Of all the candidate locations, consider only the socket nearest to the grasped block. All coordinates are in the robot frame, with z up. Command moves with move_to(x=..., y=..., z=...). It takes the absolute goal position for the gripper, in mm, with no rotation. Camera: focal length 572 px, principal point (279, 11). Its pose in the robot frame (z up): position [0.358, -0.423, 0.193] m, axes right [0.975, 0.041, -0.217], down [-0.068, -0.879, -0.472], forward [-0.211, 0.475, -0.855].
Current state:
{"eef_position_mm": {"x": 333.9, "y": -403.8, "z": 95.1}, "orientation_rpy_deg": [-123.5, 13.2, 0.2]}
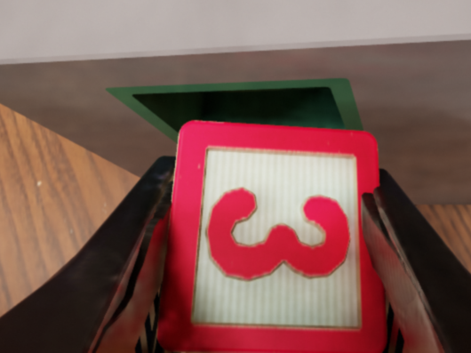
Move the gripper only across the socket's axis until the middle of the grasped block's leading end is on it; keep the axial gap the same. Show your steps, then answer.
Now at {"x": 333.9, "y": -403.8, "z": 95.1}
Move by {"x": -6.3, "y": 0.0, "z": -10.1}
x: 333.9 - 6.3 = 327.6
y: -403.8 + 0.0 = -403.8
z: 95.1 - 10.1 = 85.0
So: move_to(x=327.6, y=-403.8, z=85.0)
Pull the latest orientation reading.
[-123.5, 13.2, 0.2]
